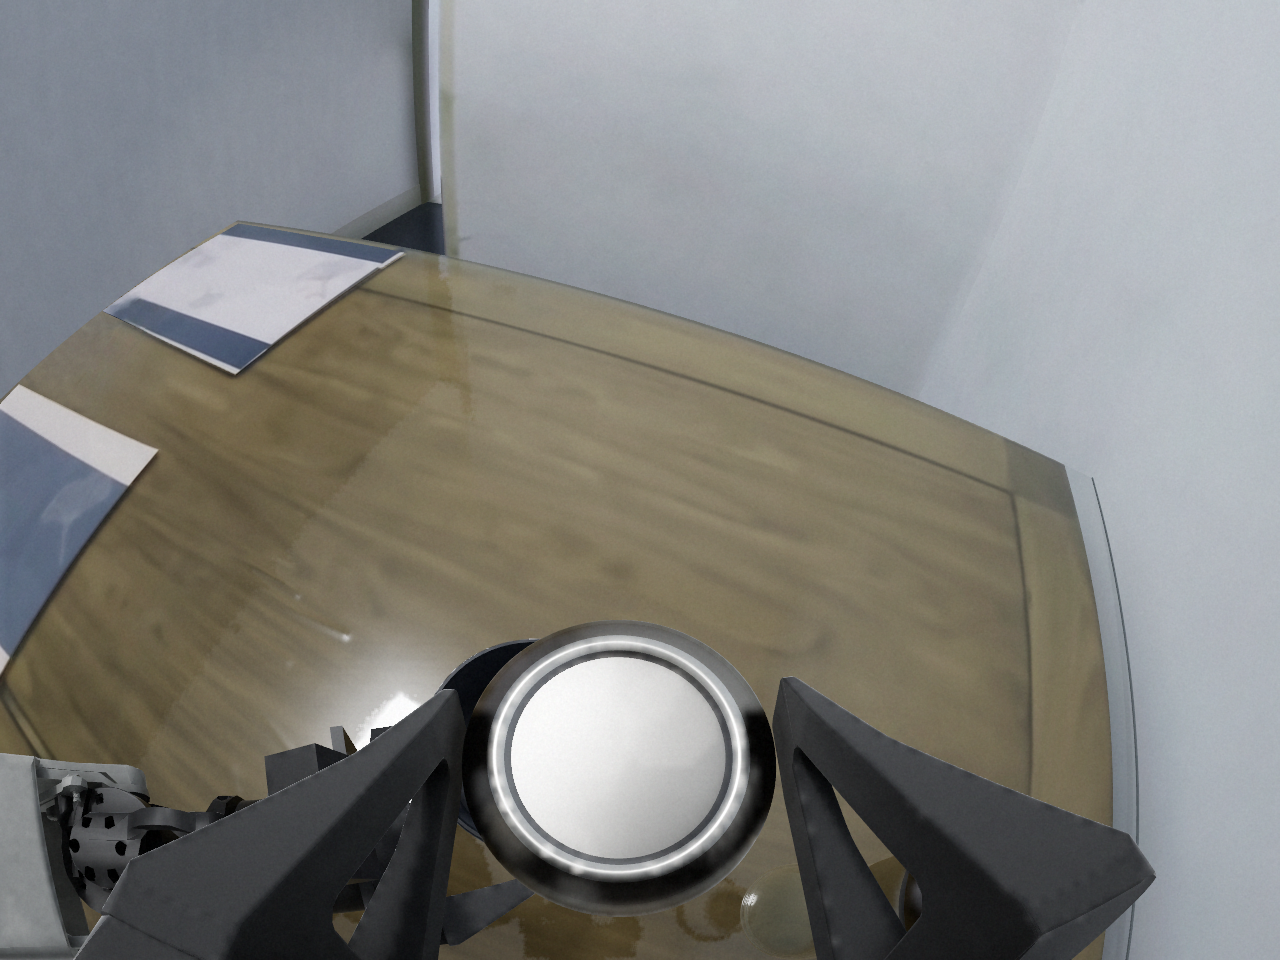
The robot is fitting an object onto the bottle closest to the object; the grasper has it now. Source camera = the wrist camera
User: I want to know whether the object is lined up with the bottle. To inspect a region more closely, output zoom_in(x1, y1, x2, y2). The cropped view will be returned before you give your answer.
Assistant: zoom_in(490, 360, 1090, 960)
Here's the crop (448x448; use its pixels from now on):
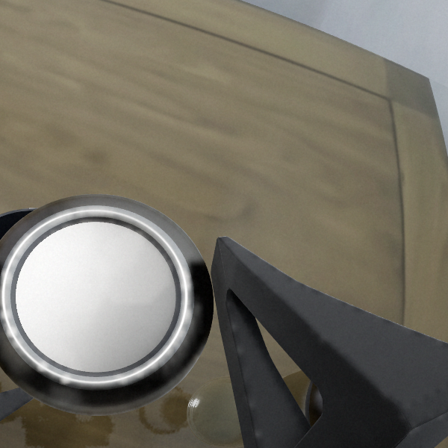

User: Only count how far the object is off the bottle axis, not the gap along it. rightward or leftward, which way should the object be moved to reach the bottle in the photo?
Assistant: leftward

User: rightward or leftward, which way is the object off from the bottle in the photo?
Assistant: rightward

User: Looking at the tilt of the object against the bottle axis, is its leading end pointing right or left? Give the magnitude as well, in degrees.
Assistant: 5° right

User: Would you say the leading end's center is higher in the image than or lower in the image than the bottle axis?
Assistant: lower

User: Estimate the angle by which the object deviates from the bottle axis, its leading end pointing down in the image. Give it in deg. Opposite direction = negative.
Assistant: -2

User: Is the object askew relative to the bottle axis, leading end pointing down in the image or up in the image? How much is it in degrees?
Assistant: 2° up

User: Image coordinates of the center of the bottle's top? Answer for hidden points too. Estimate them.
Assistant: (33, 284)

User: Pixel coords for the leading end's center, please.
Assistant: (96, 303)

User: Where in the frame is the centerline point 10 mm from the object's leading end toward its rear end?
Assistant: (95, 295)

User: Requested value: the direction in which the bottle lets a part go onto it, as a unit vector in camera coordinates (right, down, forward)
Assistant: [-0.11, 0.66, 0.74]

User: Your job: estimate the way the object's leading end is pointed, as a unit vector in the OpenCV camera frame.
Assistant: [-0.02, 0.65, 0.76]

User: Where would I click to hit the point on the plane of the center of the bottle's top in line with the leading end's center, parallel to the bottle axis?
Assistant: (90, 319)

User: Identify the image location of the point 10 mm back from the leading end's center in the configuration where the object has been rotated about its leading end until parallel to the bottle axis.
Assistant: (99, 294)

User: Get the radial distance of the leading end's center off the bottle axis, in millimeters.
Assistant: 22.5
